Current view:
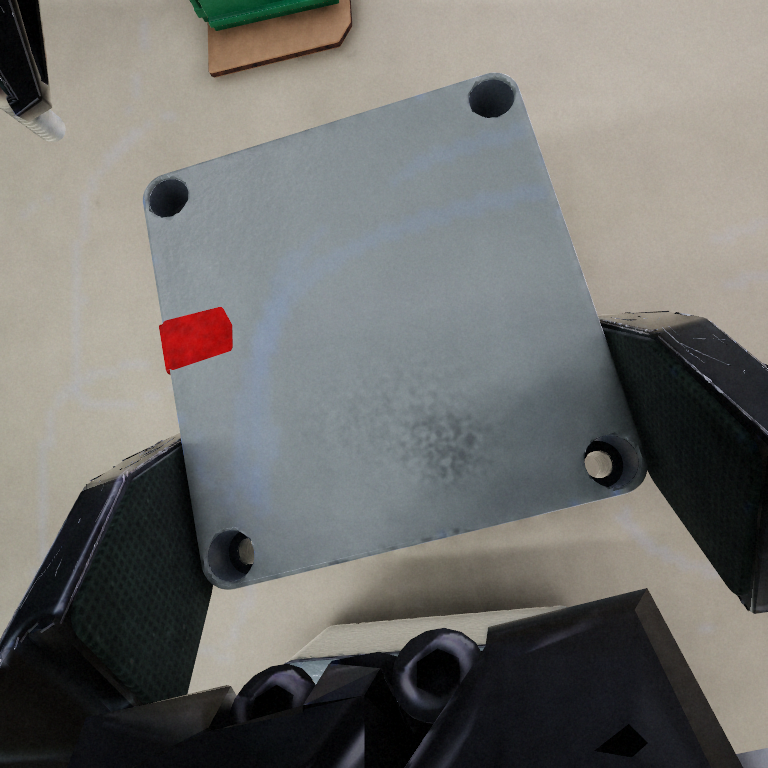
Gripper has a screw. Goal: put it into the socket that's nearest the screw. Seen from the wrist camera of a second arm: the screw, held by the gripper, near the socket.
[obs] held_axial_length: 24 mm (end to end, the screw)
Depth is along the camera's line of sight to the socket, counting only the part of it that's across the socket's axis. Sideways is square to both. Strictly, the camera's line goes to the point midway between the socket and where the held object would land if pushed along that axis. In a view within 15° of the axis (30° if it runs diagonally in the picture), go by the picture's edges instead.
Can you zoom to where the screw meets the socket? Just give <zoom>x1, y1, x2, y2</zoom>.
<zoom>0, 60, 270, 330</zoom>
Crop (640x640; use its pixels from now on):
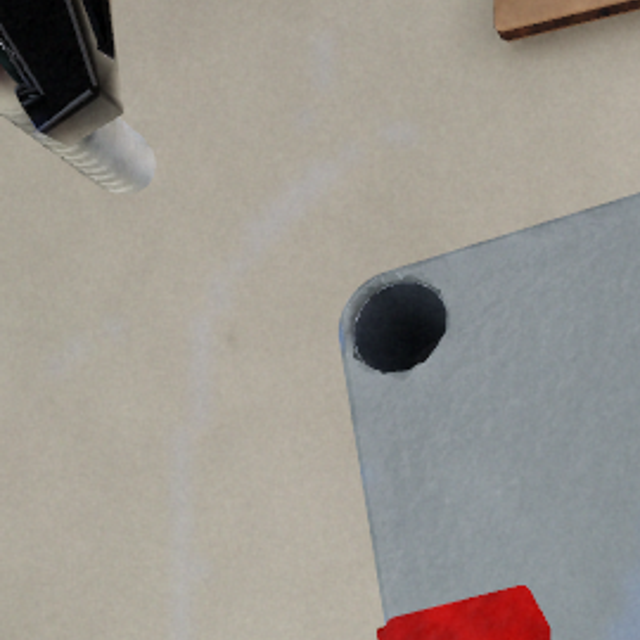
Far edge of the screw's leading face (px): (105, 147)
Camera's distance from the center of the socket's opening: 12.2 cm
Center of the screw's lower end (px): (130, 168)
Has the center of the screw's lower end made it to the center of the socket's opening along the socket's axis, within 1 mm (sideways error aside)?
No
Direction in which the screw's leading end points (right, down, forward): [0.02, 0.02, 1.00]
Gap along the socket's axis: 22.8 mm
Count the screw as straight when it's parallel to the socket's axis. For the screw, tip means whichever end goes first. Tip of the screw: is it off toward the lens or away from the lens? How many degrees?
Away from the lens, 12.0°
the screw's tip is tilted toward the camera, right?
no
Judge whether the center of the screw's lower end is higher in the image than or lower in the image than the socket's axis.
Lower
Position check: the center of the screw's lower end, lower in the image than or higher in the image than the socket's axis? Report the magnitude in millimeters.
4.5 mm lower
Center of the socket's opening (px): (397, 324)
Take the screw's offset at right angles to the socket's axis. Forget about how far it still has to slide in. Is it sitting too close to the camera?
No
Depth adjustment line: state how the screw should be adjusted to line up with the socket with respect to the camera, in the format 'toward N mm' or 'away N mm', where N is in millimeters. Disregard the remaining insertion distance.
toward 3.7 mm
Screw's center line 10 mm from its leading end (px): (27, 89)
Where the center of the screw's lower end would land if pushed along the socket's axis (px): (330, 338)
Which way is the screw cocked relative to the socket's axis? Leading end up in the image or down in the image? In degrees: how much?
1.4° up
